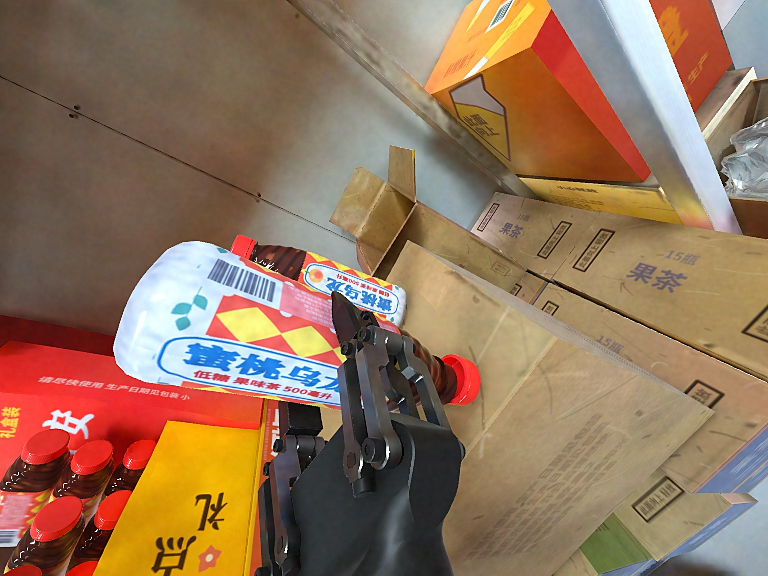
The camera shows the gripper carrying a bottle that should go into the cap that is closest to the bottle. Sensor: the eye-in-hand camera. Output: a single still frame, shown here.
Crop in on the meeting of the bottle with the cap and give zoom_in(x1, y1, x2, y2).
zoom_in(310, 290, 520, 500)
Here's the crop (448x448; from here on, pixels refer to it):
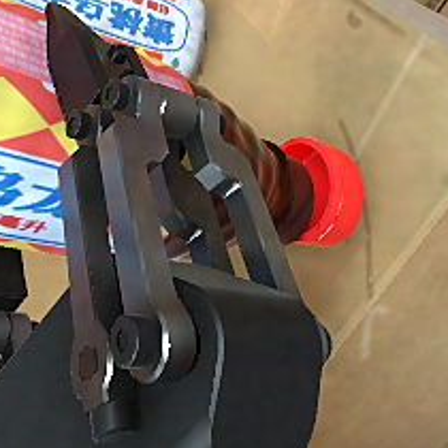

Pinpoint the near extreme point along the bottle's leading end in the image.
[313, 208]

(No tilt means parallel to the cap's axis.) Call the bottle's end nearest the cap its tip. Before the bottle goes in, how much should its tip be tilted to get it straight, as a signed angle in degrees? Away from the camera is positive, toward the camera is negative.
-3°

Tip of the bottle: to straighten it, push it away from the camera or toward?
Toward

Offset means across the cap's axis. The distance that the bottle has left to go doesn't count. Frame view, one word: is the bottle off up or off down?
down

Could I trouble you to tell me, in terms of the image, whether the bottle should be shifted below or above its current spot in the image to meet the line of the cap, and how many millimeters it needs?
Above, 5.8 mm

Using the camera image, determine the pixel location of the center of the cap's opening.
[295, 187]

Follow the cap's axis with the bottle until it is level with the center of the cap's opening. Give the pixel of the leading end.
[290, 201]

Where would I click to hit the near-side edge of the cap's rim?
[329, 195]

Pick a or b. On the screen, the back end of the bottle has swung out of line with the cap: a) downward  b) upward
b

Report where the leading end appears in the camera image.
[280, 199]

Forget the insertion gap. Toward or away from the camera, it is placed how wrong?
Too far away from the camera

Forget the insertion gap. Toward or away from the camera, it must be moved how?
Toward the camera

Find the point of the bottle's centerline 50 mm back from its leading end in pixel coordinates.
[179, 170]

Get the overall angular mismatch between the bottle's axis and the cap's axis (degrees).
3°
